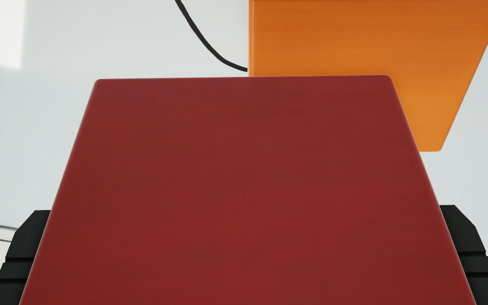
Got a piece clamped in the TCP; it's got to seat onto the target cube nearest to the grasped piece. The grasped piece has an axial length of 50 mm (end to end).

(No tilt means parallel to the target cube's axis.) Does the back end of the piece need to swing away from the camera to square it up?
Yes
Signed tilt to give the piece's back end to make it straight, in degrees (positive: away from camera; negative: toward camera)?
+11°
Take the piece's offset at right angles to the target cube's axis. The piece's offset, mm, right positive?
-25.7 mm
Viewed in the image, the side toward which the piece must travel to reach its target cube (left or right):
Right
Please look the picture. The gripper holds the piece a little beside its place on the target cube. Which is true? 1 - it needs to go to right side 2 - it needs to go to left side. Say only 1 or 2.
1
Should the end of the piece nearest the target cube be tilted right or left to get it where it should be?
right
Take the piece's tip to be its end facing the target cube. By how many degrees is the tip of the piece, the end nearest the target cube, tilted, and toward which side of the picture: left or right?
2° to the left
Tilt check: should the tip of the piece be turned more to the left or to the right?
right
